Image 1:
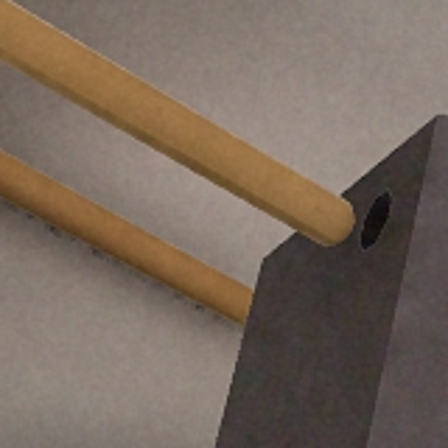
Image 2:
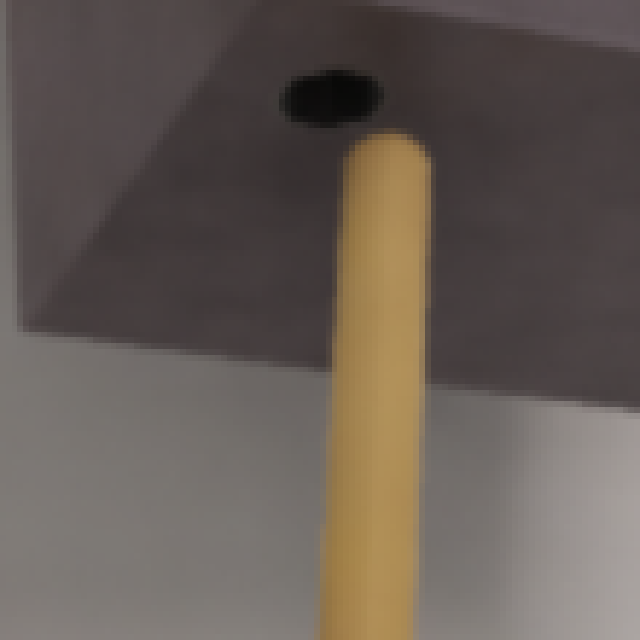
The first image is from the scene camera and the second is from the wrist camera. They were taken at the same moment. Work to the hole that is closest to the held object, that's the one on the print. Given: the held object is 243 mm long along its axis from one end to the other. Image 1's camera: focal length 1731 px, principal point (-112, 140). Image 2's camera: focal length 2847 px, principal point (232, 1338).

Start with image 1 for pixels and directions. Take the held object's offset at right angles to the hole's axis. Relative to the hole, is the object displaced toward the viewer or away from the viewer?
Toward the viewer

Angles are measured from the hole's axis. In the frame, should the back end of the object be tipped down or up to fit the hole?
down

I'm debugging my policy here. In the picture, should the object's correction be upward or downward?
Upward

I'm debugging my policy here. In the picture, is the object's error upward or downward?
Downward

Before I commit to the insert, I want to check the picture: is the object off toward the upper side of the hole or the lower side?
It's off toward the lower side in the picture.
